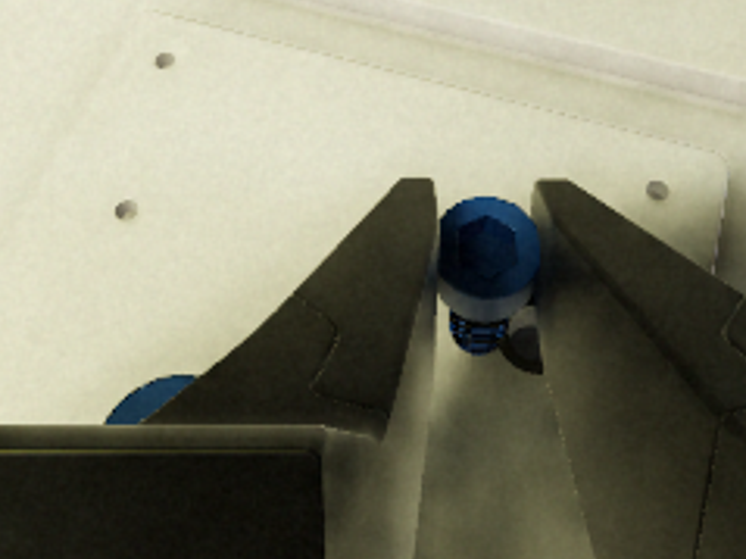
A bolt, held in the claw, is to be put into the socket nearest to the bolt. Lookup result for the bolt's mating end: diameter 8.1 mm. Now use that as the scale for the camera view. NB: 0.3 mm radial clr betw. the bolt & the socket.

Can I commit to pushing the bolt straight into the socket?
Not yet. Move the bolt 9 mm to the right and 5 mm away from the viewer. Then push it straight in.
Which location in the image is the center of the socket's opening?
(537, 332)
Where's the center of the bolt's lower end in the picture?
(477, 326)
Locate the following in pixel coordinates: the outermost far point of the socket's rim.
(541, 304)
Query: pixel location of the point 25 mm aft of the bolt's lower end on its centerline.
(485, 256)
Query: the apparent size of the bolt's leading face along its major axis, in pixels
60 px
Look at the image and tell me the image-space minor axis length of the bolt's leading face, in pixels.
56 px
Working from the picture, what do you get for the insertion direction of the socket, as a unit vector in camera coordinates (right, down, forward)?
[0.03, 0.54, 0.84]
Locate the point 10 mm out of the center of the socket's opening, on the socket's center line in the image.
(543, 309)
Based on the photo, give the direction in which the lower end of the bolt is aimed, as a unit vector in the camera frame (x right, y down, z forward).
[0.03, 0.53, 0.85]
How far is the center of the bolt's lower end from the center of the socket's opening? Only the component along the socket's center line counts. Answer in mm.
12 mm
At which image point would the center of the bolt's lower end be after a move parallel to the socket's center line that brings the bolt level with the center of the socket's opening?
(475, 352)
